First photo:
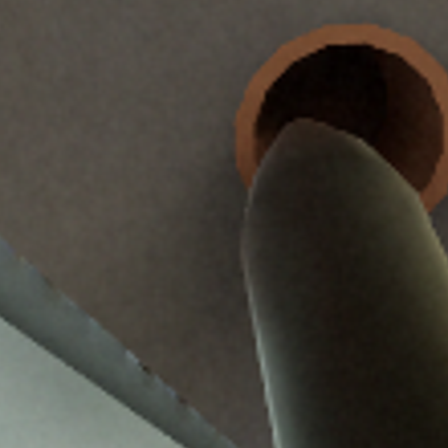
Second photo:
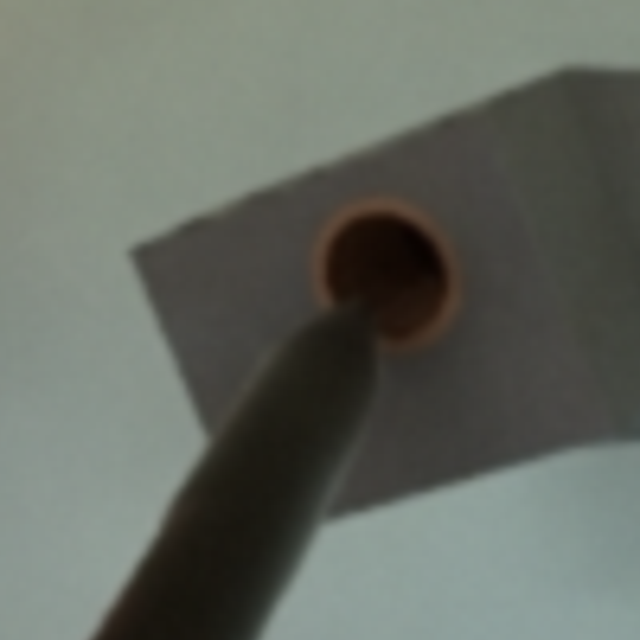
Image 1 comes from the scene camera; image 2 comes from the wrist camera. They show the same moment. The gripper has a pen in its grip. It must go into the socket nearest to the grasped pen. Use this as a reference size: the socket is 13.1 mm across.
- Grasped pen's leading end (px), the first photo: (302, 139)
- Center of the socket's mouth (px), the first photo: (348, 137)
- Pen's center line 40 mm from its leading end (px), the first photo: (394, 420)
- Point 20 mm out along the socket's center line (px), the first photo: (403, 182)
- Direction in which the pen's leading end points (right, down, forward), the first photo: [0.06, -0.39, 0.92]
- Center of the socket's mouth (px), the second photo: (385, 276)
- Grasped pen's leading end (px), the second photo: (359, 313)
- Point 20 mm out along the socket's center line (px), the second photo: (302, 330)
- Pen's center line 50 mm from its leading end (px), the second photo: (222, 554)
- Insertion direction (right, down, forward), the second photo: [0.44, -0.20, 0.87]
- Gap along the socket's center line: 0.3 cm
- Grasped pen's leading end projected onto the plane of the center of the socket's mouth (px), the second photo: (370, 305)
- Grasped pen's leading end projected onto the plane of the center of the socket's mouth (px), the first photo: (297, 134)
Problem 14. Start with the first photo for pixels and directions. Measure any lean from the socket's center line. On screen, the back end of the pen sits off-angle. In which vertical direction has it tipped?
Down
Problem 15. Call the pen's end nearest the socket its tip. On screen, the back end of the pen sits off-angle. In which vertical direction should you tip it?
Up
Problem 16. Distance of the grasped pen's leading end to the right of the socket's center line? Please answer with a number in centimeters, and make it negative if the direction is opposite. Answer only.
-0.4
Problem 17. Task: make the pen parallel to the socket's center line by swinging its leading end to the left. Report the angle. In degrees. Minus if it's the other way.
+1
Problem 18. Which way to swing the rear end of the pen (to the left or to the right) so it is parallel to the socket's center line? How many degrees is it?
Right, 1°
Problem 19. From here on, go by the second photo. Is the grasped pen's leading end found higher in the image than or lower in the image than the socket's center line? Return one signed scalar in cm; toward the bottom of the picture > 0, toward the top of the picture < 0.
+0.3
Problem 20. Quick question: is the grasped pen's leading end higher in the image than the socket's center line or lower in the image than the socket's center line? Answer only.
Lower
